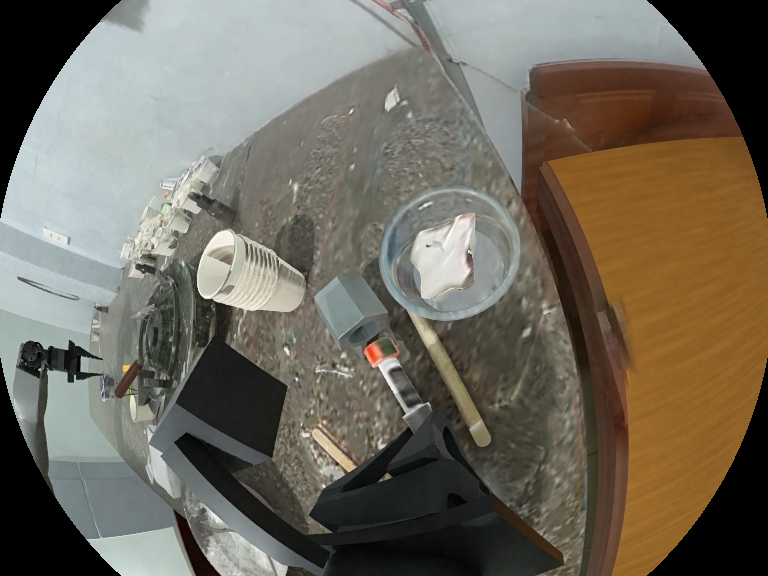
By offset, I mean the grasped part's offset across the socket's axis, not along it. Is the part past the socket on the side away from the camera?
Yes
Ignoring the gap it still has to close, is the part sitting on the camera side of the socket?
No
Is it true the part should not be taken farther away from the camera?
Yes
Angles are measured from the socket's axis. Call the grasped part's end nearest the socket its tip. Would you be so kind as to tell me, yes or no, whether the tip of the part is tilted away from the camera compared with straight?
No
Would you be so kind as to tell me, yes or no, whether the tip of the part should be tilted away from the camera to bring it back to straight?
Yes
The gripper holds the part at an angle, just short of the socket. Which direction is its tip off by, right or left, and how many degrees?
Right, 4 degrees
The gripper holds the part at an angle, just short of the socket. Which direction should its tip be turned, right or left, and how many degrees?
Left, 4 degrees
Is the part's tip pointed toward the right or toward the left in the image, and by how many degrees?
Toward the right, 4°
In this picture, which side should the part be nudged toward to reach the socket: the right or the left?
It should be nudged toward the left.
